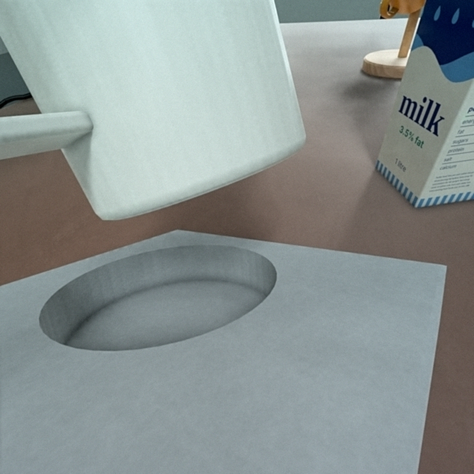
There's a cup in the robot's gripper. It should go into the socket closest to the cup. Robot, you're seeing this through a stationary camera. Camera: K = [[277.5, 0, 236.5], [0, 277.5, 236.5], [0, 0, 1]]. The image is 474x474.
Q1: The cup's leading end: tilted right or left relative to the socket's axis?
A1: Right

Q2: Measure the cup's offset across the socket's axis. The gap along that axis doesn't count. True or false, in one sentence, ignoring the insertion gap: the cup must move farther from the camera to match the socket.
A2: False, it must not move farther from the camera.

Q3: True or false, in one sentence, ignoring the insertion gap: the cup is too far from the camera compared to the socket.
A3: True, it is too far from the camera.

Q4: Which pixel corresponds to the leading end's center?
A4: (205, 181)

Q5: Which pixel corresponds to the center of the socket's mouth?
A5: (168, 278)

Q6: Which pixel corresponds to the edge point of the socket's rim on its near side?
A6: (162, 345)

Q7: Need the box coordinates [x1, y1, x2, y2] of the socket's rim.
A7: [39, 244, 276, 351]

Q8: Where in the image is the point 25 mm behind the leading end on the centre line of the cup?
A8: (179, 114)

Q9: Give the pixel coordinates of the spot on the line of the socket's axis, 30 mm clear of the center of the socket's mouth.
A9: (154, 197)

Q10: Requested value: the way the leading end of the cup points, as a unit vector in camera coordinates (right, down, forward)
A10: [0.33, 0.90, 0.29]

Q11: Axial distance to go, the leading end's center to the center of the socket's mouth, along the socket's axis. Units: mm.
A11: 32.9 mm

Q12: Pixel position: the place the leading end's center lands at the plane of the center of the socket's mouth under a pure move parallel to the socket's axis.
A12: (214, 262)
